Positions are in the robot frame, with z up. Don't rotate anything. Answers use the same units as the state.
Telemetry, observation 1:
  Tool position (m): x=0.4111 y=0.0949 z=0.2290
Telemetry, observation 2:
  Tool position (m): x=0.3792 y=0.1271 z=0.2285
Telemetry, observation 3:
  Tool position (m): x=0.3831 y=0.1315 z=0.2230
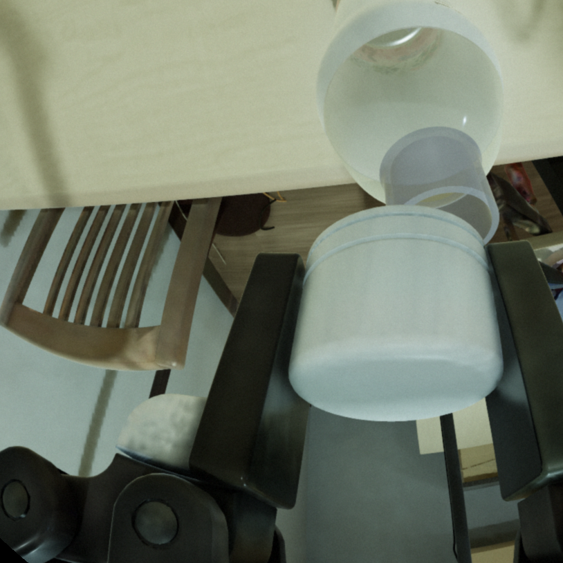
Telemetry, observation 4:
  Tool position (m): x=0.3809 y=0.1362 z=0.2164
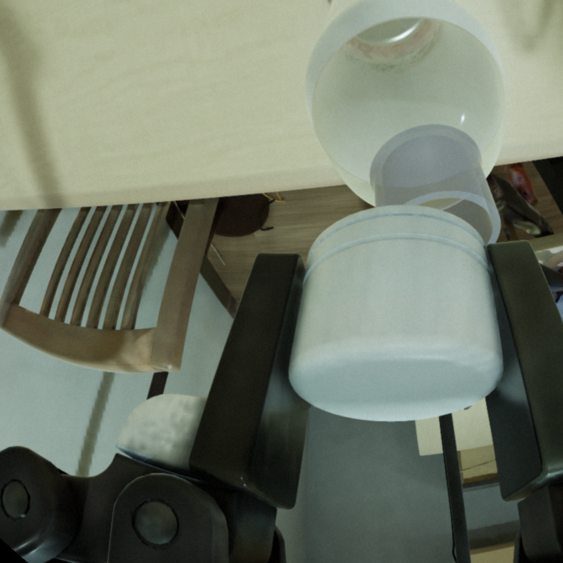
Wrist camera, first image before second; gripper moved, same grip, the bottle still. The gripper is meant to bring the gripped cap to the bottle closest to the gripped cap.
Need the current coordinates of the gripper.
x=0.3809 y=0.1362 z=0.2164

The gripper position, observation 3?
x=0.3831 y=0.1315 z=0.2230

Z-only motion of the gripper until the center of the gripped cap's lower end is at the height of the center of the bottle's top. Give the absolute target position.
x=0.3809 y=0.1362 z=0.2082
